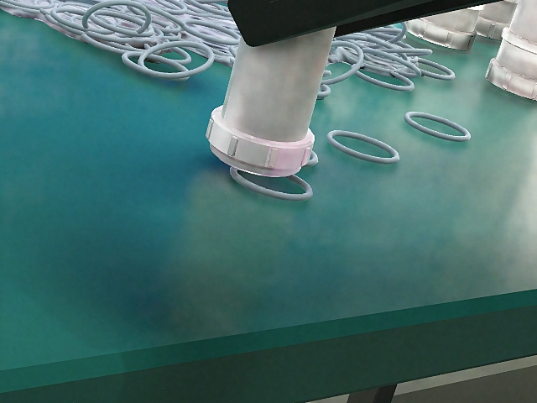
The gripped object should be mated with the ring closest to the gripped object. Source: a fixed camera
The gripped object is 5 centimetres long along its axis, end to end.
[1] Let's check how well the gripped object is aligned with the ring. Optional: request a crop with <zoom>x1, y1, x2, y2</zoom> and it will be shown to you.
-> <zoom>60, 0, 330, 270</zoom>
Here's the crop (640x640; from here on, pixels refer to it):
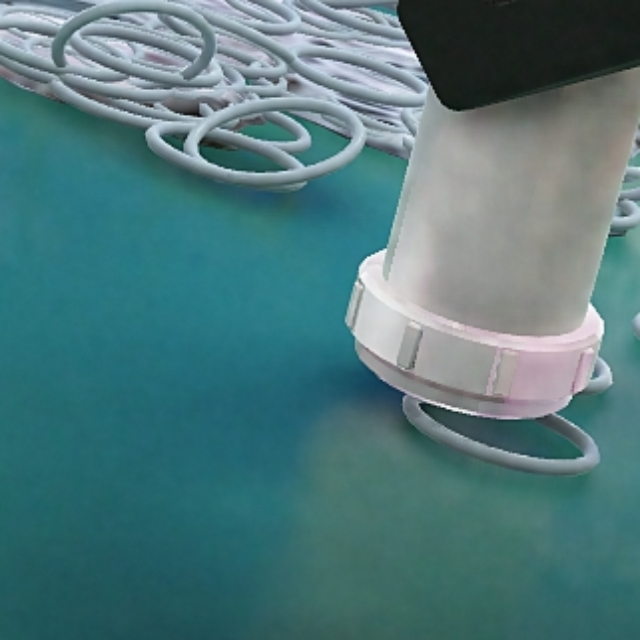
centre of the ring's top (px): (503, 423)
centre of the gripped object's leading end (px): (462, 373)
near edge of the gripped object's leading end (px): (449, 412)
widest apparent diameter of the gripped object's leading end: 222 px
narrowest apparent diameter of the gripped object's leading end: 78 px
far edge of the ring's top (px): (511, 395)
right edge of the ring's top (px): (602, 453)
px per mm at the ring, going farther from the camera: 2.4
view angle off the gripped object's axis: 69 degrees
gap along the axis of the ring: 0.0028 m
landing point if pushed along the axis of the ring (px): (455, 394)
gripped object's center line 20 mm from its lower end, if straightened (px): (510, 217)

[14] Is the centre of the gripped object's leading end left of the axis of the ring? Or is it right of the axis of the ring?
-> left

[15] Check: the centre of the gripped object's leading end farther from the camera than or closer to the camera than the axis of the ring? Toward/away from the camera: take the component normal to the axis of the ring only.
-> farther

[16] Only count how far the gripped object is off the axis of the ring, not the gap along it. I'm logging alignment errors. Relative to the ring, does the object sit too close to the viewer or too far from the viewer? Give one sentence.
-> It sits too far from the viewer.

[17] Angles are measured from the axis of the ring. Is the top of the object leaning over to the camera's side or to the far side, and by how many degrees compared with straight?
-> To the camera's side, 4 degrees.
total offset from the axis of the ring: 0.0083 m
